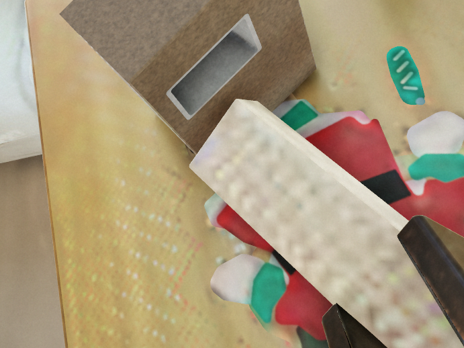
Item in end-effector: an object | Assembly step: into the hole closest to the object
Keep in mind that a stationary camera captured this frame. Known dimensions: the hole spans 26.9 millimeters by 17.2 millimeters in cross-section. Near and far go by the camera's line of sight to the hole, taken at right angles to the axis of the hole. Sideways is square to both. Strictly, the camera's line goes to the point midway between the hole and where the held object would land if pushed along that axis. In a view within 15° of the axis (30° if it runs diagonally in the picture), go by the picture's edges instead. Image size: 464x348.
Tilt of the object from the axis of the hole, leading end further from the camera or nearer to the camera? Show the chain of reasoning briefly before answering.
If it were straight, the object would be seen about 65° from end-on
It's seen about 70° from end-on
Its tail end leans 70 - 65 = 5° further from the camera, so its leading end points nearer to the camera
Answer: nearer
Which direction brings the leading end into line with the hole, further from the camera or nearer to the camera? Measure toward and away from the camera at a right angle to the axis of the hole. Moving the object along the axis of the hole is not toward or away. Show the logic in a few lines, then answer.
Leading end at [222, 133], hole at [216, 69]
Gap along the axis ≈ 7.0 mm
Pushed straight in, it lands at [206, 118]
Its miss has a component of 25.3 px further from the camera
Scale that way ≈ 1.72 px/mm
Offset = 25.3 / 1.72 = 14.7 mm
Answer: nearer
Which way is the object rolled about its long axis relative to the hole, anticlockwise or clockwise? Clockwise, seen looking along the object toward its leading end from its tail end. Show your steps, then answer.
Across its leading end, its midline runs from [199, 165] to [246, 98]
Matched to the hole, that would run from [193, 163] to [251, 102]
So it's rolled about 23° anticlockwise
Answer: anticlockwise
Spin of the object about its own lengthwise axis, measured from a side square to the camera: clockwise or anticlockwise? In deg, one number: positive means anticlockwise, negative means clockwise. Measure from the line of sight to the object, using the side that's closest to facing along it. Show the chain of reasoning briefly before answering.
Across its leading end, its midline runs from [199, 165] to [246, 98]
Square to the camera, that would run from [194, 164] to [251, 100]
So it's rolled about 17° anticlockwise
Answer: 17
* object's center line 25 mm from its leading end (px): [291, 192]
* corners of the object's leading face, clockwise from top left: [235, 97], [257, 99], [211, 164], [186, 166]
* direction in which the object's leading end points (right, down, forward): [-0.63, -0.59, 0.50]
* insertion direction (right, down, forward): [-0.56, -0.59, 0.58]
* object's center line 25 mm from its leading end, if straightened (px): [287, 192]
